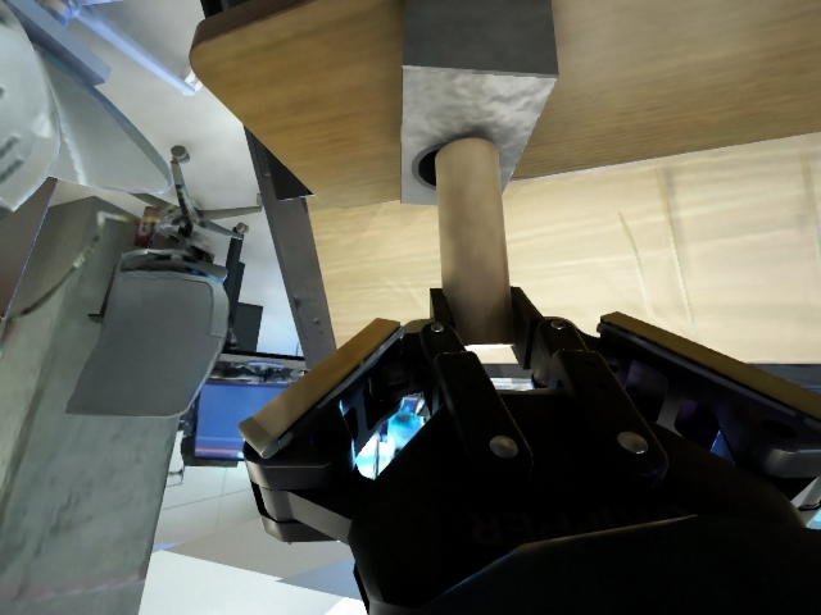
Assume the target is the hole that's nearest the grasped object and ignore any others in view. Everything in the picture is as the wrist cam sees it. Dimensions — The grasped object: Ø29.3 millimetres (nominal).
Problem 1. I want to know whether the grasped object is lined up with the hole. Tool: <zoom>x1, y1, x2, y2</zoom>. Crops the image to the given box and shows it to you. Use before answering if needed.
<zoom>300, 100, 620, 420</zoom>
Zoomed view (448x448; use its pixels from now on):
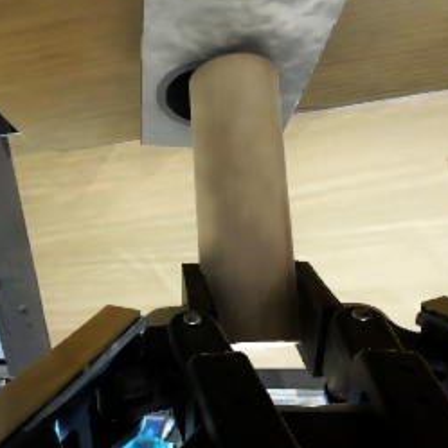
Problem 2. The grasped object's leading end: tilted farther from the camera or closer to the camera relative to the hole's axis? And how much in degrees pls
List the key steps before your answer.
If it were straight, the grasped object would be seen about 51° from end-on
It's seen about 58° from end-on
Its rear end leans 58 - 51 = 7° farther from the camera, so its leading end points closer to the camera
Final answer: 7° closer
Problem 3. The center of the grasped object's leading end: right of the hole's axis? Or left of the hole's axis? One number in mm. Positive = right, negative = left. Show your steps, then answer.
Leading end at (232, 79), hole at (207, 96)
Gap along the axis ≈ 3.1 mm
Pushed straight in, it lands at (232, 71)
Its miss has a component of 24.9 px right
Scale that way ≈ 2.88 px/mm
Offset = 24.9 / 2.88 = 8.6 mm
Final answer: 8.6
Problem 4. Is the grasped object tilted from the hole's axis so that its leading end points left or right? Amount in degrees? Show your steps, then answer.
Leading end at (232, 79)
50 mm back along its center line: (242, 221)
If it were straight, that would be at (233, 214)
The difference has a component of 9.9 px right
At about 3.23 px/mm, that's 9.9 / 3.23 = 3.1 mm
Its rear end leans asin(3.1 / 50) = 4° that way, so its leading end points left
Final answer: 4° left
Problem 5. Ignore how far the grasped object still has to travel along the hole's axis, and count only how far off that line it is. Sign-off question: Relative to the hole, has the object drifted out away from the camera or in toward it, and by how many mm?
In toward the camera, 12.4 mm
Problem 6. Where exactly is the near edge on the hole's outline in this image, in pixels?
(206, 66)
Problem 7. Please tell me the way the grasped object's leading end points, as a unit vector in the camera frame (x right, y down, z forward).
[-0.04, -0.98, 0.18]
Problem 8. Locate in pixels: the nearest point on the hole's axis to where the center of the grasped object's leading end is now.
(207, 104)
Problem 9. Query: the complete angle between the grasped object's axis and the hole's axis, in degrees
8
